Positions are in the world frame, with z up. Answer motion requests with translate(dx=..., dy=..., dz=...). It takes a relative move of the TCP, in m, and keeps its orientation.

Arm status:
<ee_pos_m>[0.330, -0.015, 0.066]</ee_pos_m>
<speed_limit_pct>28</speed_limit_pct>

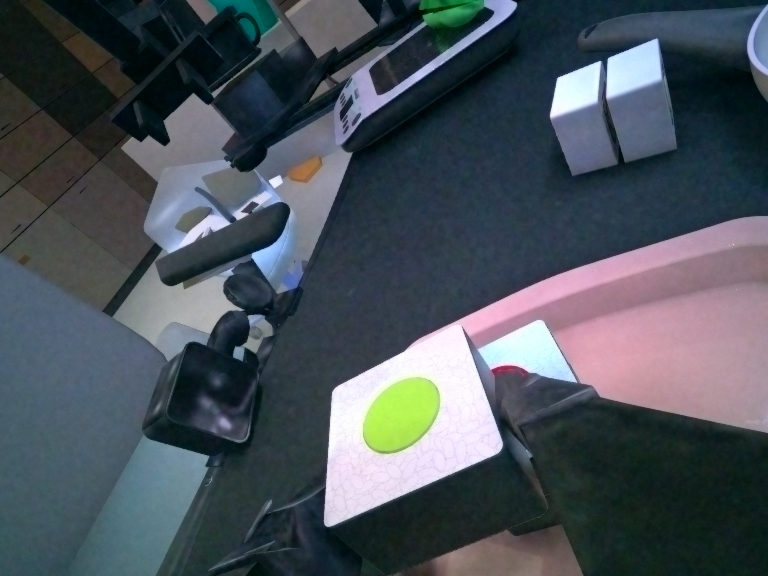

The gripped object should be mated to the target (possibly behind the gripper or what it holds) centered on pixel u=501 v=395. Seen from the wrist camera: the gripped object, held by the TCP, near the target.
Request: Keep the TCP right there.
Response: translate(dx=0.000, dy=0.000, dz=0.000)
